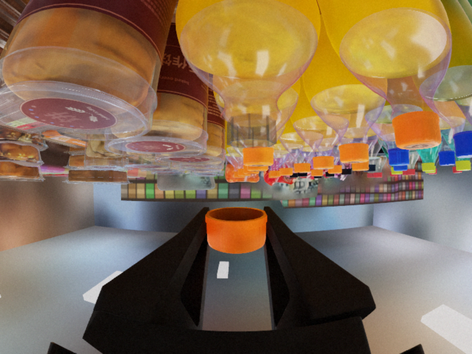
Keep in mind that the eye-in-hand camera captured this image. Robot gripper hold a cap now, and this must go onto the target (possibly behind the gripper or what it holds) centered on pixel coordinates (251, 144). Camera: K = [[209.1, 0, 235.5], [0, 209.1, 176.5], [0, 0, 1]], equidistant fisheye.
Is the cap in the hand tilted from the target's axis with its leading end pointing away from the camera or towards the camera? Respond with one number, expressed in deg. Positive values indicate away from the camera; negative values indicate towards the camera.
-6.0
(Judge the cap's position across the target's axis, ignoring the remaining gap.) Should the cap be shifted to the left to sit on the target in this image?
No
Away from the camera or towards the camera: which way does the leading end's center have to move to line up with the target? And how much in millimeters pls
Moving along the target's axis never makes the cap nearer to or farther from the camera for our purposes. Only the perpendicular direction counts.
Unclear from this view: somewhere between 4.0 mm towards and 8.0 mm away. A closer look or another angle would help.
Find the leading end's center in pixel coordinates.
(236, 213)
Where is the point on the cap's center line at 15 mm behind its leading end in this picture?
(236, 241)
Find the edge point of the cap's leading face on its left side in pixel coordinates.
(205, 213)
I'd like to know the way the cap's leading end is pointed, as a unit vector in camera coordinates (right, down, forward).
[-0.01, -1.00, -0.07]
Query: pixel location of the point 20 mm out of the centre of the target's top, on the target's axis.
(251, 182)
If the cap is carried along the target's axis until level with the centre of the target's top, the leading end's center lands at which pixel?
(236, 143)
